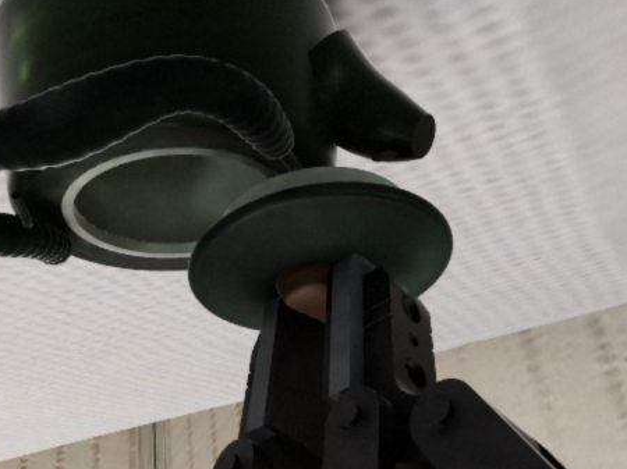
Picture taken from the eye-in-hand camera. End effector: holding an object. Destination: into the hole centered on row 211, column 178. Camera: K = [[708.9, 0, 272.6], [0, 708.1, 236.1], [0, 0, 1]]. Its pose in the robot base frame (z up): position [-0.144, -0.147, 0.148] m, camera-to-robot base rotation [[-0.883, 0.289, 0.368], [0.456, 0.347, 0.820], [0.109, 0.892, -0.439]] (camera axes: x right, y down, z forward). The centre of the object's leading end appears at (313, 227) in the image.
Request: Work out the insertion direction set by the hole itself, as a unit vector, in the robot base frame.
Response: [0.00, 0.00, -1.00]

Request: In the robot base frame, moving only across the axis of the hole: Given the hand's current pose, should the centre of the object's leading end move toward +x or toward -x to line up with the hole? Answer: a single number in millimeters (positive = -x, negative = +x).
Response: -36

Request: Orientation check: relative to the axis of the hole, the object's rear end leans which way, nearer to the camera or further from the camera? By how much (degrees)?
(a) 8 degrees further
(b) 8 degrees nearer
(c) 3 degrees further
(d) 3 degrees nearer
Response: b

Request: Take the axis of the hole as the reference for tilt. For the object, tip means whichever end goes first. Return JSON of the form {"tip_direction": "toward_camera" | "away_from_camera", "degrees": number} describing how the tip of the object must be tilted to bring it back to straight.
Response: {"tip_direction": "toward_camera", "degrees": 8}

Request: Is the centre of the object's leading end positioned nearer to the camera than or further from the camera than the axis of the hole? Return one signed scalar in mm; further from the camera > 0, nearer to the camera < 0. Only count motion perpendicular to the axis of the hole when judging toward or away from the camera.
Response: -12

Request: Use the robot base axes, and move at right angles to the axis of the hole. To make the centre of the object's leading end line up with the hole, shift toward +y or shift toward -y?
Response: -y

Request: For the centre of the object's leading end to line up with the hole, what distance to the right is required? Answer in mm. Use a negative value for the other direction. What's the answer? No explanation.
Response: -34

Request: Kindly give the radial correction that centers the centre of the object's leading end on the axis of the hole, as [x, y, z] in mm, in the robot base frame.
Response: [35.8, -4.1, 0.0]

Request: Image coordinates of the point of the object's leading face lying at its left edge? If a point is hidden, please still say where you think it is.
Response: (216, 236)

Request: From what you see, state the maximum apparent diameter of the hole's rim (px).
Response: 206

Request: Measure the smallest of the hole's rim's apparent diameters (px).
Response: 99

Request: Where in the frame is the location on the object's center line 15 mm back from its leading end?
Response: (322, 279)

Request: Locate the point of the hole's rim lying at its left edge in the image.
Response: (75, 221)

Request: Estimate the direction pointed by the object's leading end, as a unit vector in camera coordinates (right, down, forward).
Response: [-0.10, -0.82, 0.56]

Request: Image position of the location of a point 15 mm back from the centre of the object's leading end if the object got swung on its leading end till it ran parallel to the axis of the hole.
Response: (322, 284)

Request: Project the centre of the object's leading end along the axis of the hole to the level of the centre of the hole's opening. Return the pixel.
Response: (305, 174)
